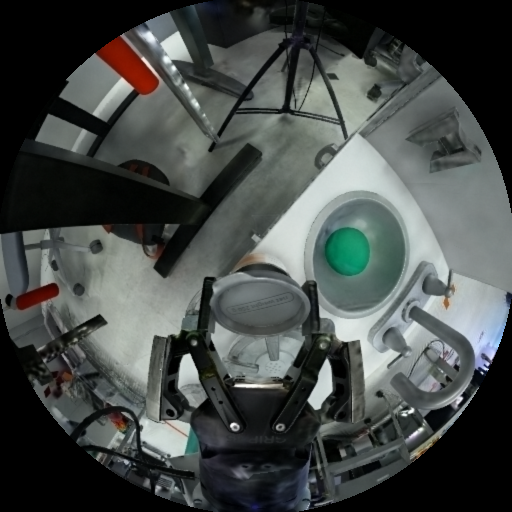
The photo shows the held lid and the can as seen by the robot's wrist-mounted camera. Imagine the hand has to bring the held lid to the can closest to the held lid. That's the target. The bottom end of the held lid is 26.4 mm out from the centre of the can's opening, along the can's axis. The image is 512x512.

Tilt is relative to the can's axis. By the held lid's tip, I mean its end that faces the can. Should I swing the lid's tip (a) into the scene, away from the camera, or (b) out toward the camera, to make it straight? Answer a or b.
a
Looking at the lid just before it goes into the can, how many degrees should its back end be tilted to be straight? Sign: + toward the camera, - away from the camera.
+28°
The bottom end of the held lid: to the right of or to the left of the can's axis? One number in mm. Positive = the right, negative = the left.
0.5
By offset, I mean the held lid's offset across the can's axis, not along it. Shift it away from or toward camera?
Away
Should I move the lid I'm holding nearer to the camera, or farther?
I should move it farther.
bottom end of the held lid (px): [259, 303]
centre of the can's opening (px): [259, 299]
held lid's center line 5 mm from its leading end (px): [259, 309]
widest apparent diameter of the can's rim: 73 px
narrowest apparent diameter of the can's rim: 67 px
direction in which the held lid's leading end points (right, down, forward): [0.03, -0.59, 0.80]
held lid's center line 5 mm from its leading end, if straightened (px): [259, 306]
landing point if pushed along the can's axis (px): [260, 290]
